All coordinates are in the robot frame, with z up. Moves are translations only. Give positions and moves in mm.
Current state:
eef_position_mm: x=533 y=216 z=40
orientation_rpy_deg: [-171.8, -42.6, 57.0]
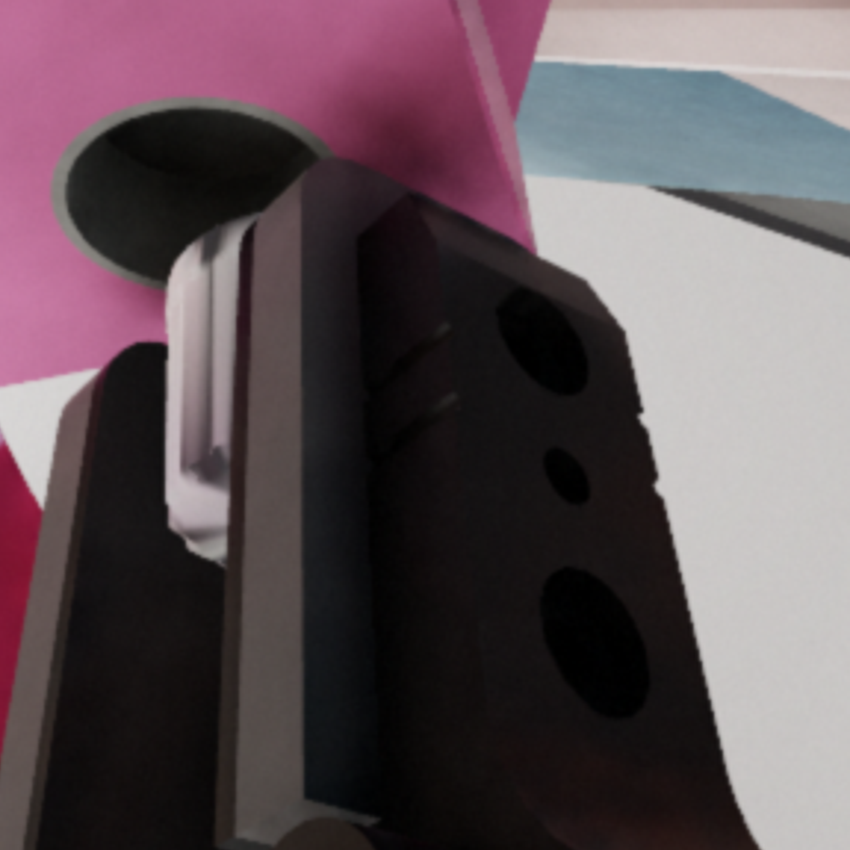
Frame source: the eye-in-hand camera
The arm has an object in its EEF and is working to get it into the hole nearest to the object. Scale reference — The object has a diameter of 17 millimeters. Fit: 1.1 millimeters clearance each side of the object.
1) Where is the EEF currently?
x=533 y=216 z=40
